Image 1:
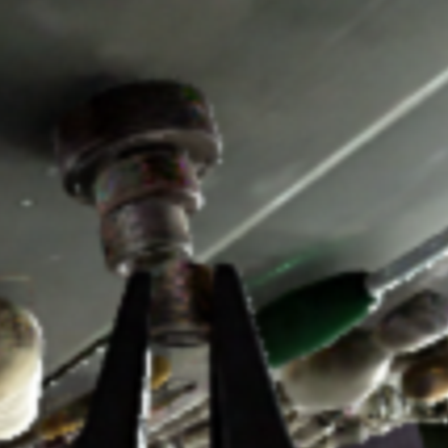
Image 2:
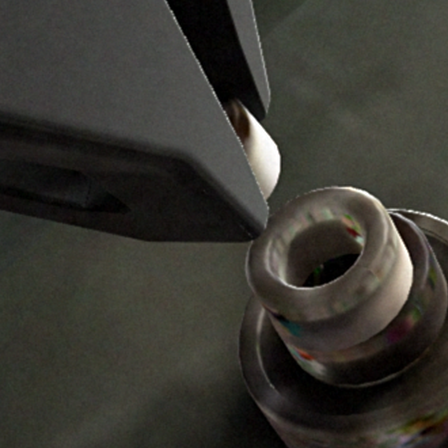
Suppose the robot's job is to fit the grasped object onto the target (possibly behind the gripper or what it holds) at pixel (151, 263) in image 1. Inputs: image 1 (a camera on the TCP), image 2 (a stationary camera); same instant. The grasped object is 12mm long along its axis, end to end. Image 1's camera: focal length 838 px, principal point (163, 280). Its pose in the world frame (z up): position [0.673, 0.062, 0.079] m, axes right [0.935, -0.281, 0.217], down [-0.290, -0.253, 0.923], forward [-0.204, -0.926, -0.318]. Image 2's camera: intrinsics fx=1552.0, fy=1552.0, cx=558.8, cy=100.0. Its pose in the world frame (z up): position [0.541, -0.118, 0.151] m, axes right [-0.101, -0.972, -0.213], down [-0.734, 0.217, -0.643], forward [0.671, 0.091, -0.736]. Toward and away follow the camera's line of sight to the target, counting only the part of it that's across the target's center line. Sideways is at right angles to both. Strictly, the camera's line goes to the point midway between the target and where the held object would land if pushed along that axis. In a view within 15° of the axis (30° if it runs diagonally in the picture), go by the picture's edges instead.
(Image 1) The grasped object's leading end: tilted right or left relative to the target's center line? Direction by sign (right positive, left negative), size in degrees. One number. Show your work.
Leading end at (182, 270)
10 mm back along its center line: (181, 328)
If it were straight, that would be at (196, 326)
The difference has a component of 14.4 px left
At about 6.12 px/mm, that's 14.4 / 6.12 = 2.4 mm
Its back end leans asin(2.4 / 10) = 14° that way, so its leading end points right
So: 14

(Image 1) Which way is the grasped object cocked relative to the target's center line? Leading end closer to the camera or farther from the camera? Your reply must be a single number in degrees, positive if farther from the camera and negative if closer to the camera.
0

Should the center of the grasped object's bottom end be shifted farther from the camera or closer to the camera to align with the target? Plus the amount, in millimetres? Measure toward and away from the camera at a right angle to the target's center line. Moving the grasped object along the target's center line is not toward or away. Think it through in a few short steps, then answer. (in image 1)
Image 1: leading end at (182, 270), target at (151, 263)
Image 2: leading end at (231, 177), target at (315, 243)
Let g be the gap along the axis, d the offset away from image 1's camera, and s the offset to the right in image 1
s ≈ 5.0 mm
In image 1 it looks 2.2 mm out along the axis: 0.94 g + 0.34 d - 0.01 s = 2.2
In image 2 it looks -4.1 mm across the axis (right is positive): 0.82 d + 0.57 s = -4.1
Solving: g = 5.5 mm, d = -8.5 mm
So: 8.5 mm farther

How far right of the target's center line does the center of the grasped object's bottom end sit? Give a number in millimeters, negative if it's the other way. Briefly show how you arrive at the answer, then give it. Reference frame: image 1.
Leading end at (182, 270), target at (151, 263)
Gap along the axis ≈ 5.5 mm
Pushed straight on, it lands at (175, 240)
Its miss has a component of 28.8 px right
Scale that way ≈ 5.75 px/mm
Offset = 28.8 / 5.75 = 5.0 mm
So: 5.0
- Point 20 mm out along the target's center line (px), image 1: (175, 371)
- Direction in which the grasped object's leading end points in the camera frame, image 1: [0.02, -0.95, 0.30]
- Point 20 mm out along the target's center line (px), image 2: (245, 121)
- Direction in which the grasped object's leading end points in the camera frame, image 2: [0.22, 0.45, 0.87]
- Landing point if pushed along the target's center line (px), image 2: (250, 208)
